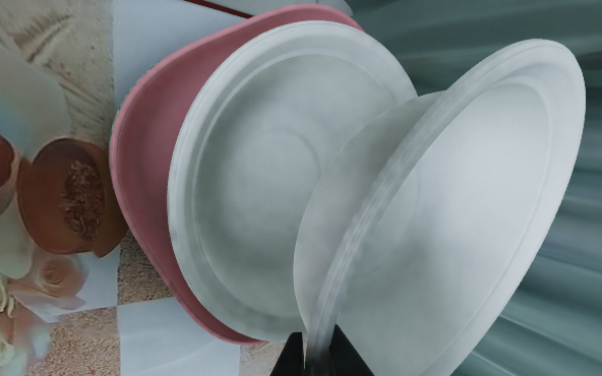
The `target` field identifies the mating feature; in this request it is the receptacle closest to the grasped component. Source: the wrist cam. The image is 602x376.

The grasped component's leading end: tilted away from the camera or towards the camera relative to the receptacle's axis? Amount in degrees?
9° towards

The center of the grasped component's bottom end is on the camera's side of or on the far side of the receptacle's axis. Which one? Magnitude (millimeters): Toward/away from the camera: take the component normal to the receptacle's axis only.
5.9 mm to the far side

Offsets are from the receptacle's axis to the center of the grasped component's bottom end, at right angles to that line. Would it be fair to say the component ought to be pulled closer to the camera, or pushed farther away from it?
pulled

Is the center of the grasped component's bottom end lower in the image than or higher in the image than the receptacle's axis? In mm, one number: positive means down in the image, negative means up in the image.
+1.5

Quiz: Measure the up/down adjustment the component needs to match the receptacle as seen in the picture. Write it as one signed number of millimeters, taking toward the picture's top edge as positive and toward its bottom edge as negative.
+1.5 mm

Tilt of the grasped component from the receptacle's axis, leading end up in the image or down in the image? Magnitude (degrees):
9° up

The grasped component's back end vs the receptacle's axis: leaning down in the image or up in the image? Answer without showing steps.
down

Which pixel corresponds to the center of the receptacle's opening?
(330, 199)

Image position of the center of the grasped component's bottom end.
(373, 217)

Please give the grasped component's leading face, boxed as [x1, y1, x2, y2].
[297, 118, 434, 300]

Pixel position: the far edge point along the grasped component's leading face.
(417, 229)

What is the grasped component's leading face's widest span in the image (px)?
199

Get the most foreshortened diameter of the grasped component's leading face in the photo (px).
109

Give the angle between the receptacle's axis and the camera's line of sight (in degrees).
41

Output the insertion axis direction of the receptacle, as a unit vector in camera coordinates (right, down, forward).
[-0.59, -0.28, 0.76]

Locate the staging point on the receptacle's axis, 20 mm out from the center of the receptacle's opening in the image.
(361, 209)

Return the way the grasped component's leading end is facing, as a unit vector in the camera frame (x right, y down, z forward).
[-0.64, -0.45, 0.63]

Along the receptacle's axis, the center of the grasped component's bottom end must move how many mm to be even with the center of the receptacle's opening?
21.7 mm

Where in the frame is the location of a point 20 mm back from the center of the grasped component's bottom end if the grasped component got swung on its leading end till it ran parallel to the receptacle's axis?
(412, 229)

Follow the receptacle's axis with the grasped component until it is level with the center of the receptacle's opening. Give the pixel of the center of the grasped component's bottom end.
(338, 206)
